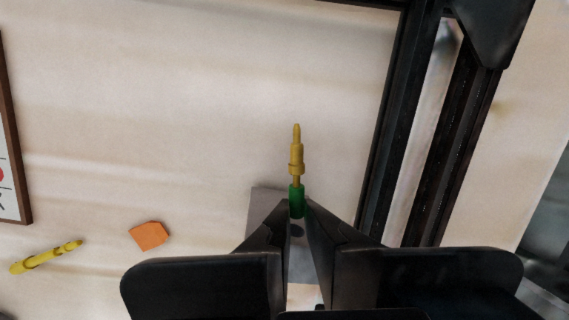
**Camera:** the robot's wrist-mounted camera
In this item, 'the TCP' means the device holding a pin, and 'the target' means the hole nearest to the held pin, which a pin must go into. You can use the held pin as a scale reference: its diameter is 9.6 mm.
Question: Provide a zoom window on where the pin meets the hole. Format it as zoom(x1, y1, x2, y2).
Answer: zoom(250, 170, 350, 270)
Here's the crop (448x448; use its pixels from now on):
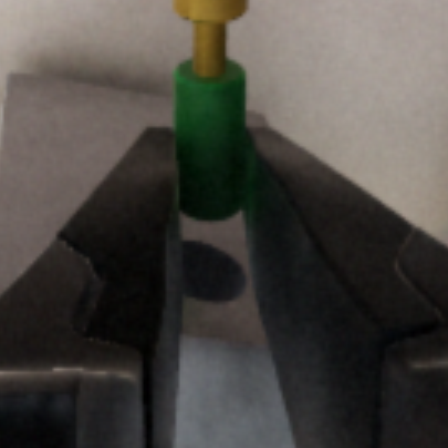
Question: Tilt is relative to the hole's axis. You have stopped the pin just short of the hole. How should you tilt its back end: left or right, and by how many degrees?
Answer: Right, 13°
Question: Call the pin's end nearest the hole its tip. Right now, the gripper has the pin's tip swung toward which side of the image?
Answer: Right
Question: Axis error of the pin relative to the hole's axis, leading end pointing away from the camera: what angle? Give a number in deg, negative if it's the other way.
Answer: +6
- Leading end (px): (209, 203)
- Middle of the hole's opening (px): (200, 269)
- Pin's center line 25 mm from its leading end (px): (209, 33)
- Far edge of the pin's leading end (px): (213, 183)
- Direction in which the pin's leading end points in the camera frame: [0.02, 0.96, 0.28]
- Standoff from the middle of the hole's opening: 11.7 mm
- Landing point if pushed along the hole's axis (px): (189, 276)
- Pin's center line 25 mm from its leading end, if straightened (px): (255, 34)
